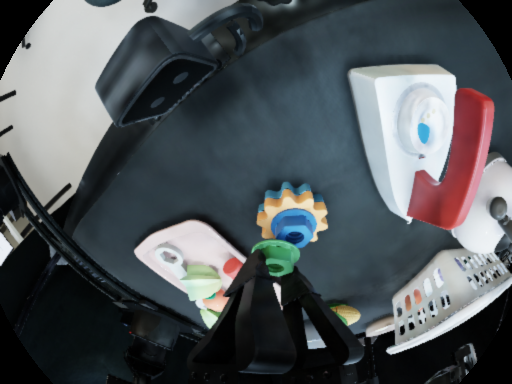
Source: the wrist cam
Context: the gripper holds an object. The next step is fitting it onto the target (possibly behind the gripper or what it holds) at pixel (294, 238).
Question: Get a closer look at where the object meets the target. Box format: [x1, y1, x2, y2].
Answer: [230, 190, 350, 310]
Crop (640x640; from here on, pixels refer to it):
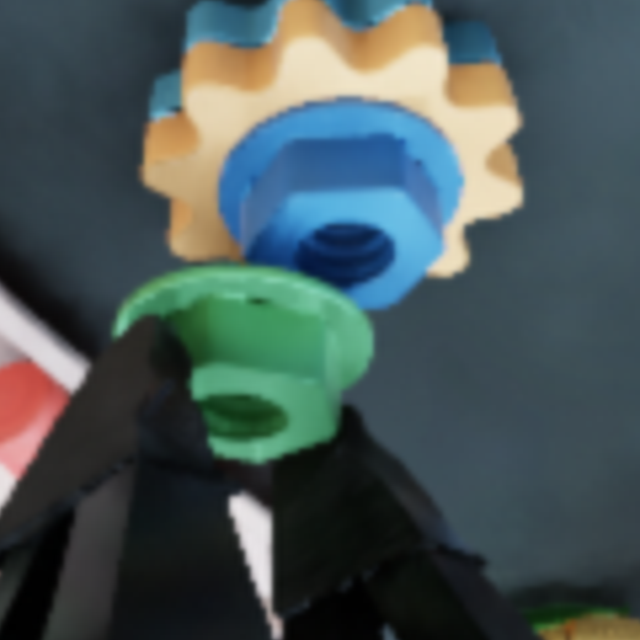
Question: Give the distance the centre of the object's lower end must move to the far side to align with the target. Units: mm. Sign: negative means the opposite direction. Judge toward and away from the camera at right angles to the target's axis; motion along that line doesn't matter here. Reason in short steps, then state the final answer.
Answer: Leading end at [244, 337], target at [345, 256]
Gap along the axis ≈ 5.8 mm
Pushed straight on, it lands at [244, 303]
Its miss has a component of 43.7 px to the far side
Scale that way ≈ 4.71 px/mm
Offset = 43.7 / 4.71 = 9.3 mm
=> -9.3
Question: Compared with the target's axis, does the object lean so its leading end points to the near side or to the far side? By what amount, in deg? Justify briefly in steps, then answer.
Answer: Leading end at [244, 337]
10 mm back along its center line: [238, 401]
If it were straight, that would be at [242, 398]
The difference has a component of 2.9 px to the far side
At about 4.18 px/mm, that's 2.9 / 4.18 = 0.7 mm
Its rear end leans asin(0.7 / 10) = 4° that way, so its leading end points to the near side
=> near side, 4°
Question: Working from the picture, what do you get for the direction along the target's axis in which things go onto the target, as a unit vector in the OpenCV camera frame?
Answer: [0.09, -0.58, 0.81]
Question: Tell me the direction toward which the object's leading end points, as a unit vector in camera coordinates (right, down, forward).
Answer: [0.13, -0.64, 0.76]
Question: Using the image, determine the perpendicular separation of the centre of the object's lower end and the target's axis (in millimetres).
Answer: 16.5 mm
